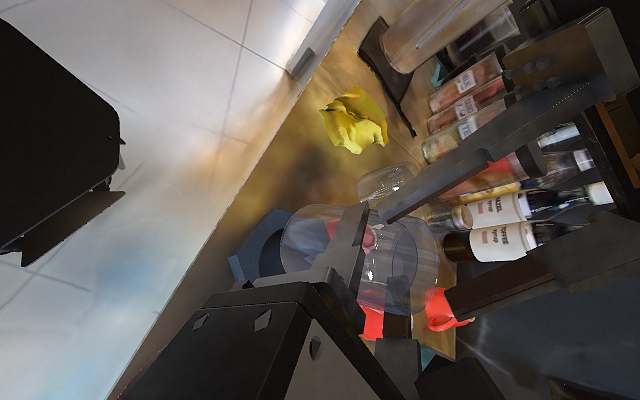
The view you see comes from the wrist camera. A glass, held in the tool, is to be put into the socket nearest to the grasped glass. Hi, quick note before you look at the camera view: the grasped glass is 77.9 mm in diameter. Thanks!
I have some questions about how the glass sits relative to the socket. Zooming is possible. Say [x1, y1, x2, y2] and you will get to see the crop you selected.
[230, 130, 460, 360]
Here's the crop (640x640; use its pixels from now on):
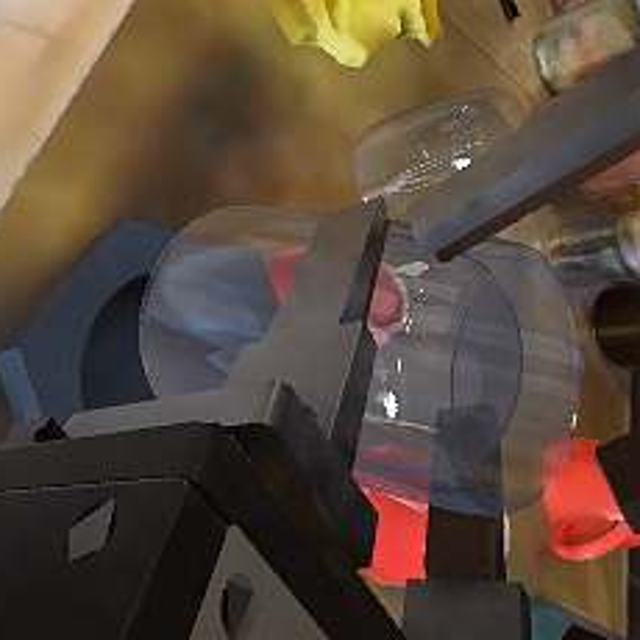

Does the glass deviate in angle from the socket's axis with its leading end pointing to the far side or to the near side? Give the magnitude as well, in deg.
near side, 2°

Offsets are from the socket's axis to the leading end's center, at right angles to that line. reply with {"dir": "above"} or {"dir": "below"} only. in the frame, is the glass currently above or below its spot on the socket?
{"dir": "above"}

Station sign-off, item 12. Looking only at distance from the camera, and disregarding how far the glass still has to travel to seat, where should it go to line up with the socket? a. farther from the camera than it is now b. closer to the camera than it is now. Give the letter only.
b

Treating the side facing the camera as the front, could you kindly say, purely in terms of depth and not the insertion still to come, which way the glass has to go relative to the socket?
Toward the front

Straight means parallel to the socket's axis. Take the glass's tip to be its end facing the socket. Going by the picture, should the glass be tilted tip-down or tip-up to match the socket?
tip-down
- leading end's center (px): x=238, y=318
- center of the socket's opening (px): x=183, y=370
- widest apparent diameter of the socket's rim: 219 px
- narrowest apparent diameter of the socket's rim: 189 px
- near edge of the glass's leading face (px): x=137, y=331
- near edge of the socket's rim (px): x=80, y=387
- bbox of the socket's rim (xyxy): [80, 266, 269, 485]
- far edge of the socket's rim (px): x=268, y=356
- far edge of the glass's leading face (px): x=320, y=308
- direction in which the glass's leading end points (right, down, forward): [-0.60, 0.04, 0.80]
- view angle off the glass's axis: 36°
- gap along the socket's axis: 35.5 mm
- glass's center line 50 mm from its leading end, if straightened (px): x=332, y=300
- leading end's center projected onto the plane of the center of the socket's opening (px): x=190, y=328
